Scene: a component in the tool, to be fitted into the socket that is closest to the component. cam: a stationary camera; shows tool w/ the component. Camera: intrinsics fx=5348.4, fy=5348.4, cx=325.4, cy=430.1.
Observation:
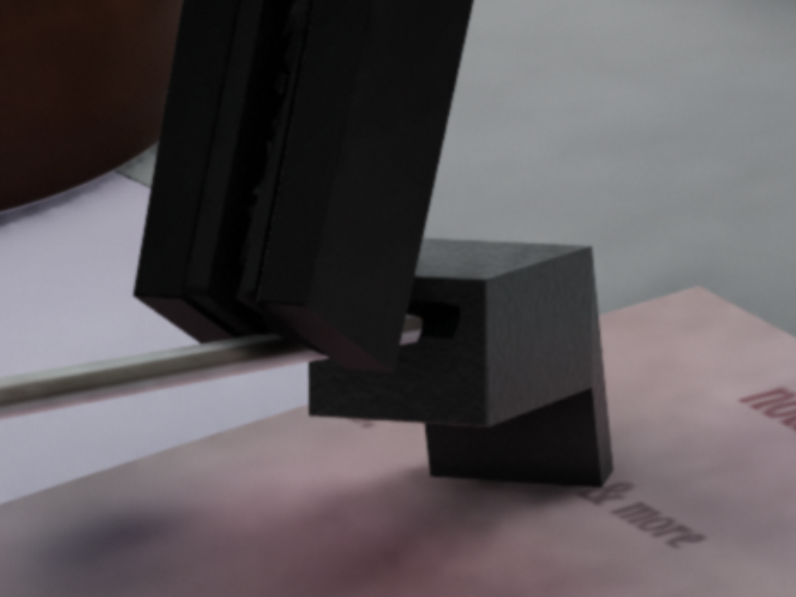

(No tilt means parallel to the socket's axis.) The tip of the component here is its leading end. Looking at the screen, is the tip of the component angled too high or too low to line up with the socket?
Too low

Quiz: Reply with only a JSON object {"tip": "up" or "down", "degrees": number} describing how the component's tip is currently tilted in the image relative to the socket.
{"tip": "down", "degrees": 3}

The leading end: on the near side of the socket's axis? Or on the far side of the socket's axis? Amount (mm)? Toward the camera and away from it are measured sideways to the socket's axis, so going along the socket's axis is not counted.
1 mm to the far side

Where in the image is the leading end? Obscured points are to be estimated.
(403, 326)

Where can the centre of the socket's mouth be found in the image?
(427, 319)

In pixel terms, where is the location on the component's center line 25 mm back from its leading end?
(321, 341)

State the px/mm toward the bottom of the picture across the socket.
7.6

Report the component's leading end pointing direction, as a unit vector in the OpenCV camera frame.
[0.42, -0.09, 0.90]

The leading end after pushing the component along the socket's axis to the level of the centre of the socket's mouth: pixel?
(422, 320)

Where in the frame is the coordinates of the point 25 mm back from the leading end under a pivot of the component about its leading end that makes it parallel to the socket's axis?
(324, 352)
